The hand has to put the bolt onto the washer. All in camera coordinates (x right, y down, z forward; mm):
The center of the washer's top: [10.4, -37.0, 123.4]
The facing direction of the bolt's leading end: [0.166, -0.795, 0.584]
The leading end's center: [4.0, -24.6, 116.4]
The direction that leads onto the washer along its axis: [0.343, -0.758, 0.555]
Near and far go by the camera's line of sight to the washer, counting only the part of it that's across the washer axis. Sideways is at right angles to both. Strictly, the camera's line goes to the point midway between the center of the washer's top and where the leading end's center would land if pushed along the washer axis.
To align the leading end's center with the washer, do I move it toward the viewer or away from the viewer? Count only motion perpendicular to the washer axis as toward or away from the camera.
Toward

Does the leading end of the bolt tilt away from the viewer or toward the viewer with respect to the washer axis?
Away

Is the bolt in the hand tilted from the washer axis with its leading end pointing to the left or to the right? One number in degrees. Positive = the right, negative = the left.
-10

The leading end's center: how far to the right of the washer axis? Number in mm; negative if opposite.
0
